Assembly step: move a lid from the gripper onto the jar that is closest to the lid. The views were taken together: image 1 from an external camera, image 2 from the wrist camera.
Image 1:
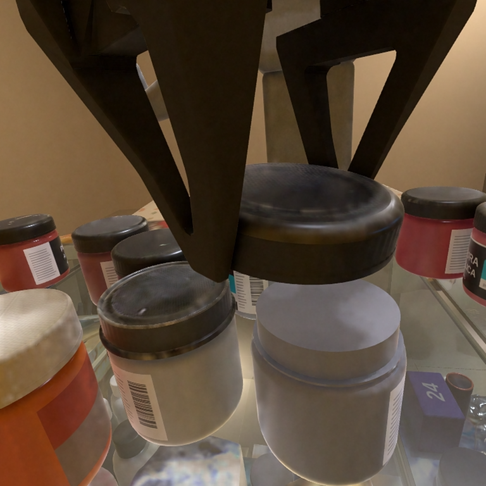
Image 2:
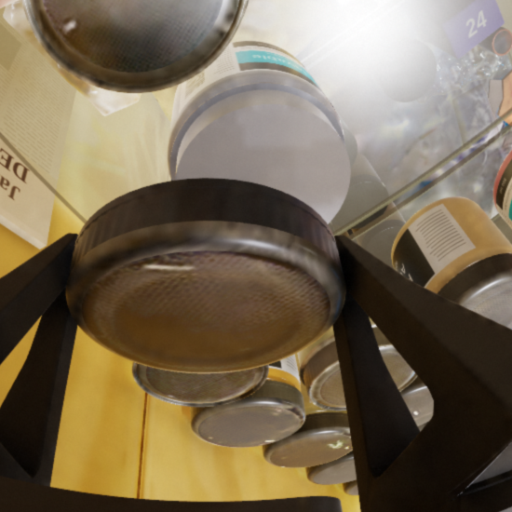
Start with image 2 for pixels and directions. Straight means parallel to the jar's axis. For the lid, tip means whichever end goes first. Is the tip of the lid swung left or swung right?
It's swung right.

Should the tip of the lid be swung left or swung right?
It should be swung left.

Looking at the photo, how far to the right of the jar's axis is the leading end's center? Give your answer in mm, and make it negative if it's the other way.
-20.5

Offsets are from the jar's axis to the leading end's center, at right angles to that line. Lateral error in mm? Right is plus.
-20.5 mm

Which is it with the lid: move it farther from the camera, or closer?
Move it farther from the camera, 3.2 mm.

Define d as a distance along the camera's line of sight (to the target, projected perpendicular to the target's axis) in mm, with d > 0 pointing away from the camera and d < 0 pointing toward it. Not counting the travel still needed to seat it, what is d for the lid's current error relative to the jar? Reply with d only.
-3.2

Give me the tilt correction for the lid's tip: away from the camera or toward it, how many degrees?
Away from the camera, 10°
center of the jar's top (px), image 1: x=323, y=304
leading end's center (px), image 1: x=290, y=226
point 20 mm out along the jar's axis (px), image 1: x=323, y=263
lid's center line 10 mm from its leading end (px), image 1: x=293, y=200
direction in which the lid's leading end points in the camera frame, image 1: [-0.02, 0.88, 0.48]
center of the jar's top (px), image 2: x=264, y=187
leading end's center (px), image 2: x=205, y=274
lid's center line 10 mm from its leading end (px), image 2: x=206, y=307
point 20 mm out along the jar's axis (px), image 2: x=273, y=222
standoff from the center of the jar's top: 42.2 mm
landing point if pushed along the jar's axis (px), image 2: x=203, y=187
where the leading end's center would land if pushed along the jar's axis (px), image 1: x=294, y=325

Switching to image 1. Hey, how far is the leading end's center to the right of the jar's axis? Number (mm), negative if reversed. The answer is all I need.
-12.5

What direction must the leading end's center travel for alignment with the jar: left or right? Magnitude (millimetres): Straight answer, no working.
12.5 mm right

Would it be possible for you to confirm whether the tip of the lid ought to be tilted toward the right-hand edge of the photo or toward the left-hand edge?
It ought to be tilted toward the right-hand edge.
